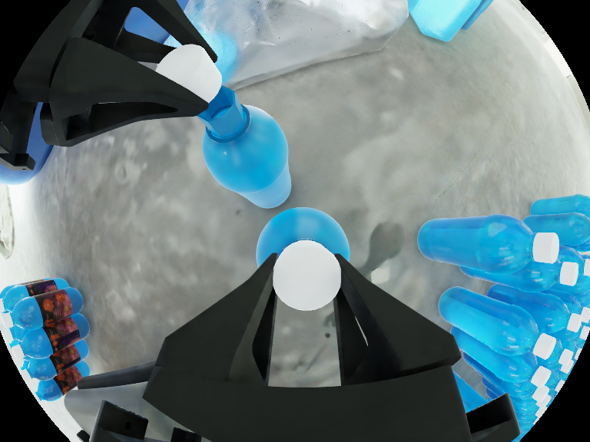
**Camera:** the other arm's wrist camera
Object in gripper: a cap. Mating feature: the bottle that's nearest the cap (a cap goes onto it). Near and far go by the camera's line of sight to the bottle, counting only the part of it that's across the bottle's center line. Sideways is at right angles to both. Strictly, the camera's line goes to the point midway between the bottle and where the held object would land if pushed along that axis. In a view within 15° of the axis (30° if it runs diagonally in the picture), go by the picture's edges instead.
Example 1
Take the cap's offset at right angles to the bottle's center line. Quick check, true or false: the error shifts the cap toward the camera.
False
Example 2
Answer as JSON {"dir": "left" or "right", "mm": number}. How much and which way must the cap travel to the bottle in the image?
{"dir": "right", "mm": 4}
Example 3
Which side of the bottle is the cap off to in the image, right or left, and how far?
Left, 4 mm
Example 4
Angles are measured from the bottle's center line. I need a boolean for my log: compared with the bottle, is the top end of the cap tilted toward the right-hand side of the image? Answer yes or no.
no
